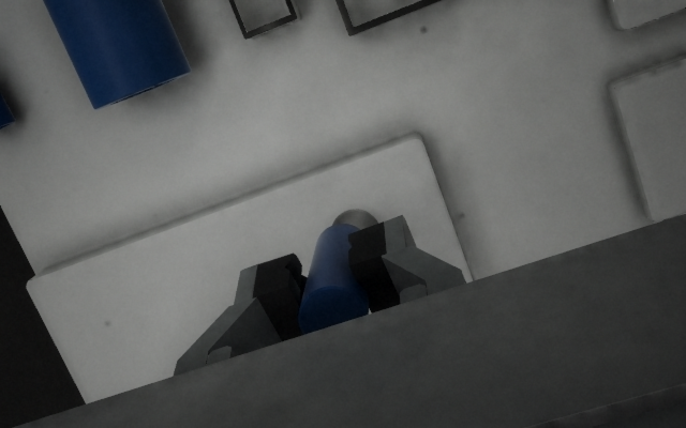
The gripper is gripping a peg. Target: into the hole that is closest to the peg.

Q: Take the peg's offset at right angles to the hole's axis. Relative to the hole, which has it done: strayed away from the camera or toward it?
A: toward

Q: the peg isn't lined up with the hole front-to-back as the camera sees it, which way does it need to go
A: back, away from the camera

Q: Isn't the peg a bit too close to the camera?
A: Yes

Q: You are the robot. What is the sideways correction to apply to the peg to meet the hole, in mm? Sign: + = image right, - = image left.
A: +3.3 mm

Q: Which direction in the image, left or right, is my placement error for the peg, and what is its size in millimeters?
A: Left, 3.3 mm

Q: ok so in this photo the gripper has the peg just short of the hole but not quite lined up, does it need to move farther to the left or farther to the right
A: farther to the right
